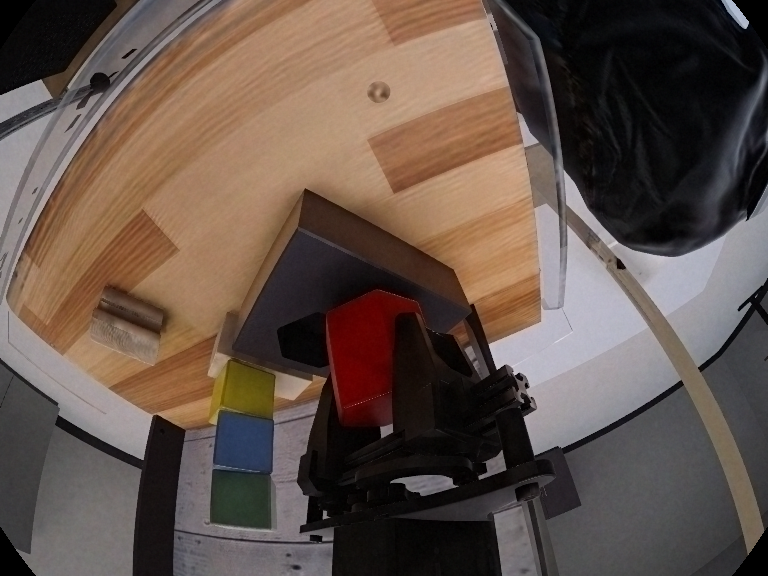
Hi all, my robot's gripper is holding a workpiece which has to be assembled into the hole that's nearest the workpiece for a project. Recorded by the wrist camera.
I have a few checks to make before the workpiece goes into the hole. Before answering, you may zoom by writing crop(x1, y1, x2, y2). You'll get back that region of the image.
crop(220, 130, 520, 430)
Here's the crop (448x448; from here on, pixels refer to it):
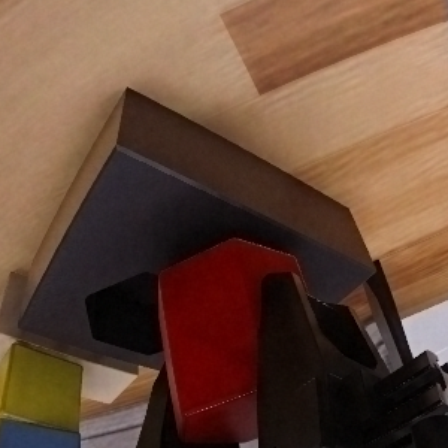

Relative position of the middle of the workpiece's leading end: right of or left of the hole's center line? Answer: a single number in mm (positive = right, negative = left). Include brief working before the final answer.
Leading end at [224, 286], hole at [147, 318]
Gap along the axis ≈ 6.9 mm
Pushed straight in, it lands at [222, 268]
Its miss has a component of 77.2 px right
Scale that way ≈ 3.24 px/mm
Offset = 77.2 / 3.24 = 23.8 mm
Answer: 23.8

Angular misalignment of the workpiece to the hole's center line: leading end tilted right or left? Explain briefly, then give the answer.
Leading end at [224, 286]
30 mm back along its center line: [251, 382]
If it were straight, that would be at [237, 379]
The difference has a component of 14.5 px right
At about 4.05 px/mm, that's 14.5 / 4.05 = 3.6 mm
Its rear end leans asin(3.6 / 30) = 7° that way, so its leading end points left
Answer: Left

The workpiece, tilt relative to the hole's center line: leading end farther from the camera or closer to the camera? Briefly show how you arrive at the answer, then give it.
Leading end at [224, 286]
30 mm back along its center line: [251, 382]
If it were straight, that would be at [237, 379]
The difference has a component of 6.0 px farther from the camera
At about 1.99 px/mm, that's 6.0 / 1.99 = 3.0 mm
Its rear end leans asin(3.0 / 30) = 6° that way, so its leading end points closer to the camera
Answer: Closer

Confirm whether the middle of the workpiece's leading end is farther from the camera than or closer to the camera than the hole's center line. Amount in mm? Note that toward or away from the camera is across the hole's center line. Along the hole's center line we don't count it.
21.9 mm closer

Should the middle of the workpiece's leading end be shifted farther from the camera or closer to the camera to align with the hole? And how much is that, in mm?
21.9 mm farther

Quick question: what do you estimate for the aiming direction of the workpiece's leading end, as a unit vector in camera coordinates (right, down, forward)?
[-0.24, -0.74, 0.63]

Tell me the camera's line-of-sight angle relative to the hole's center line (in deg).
53

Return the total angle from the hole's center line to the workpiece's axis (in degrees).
9
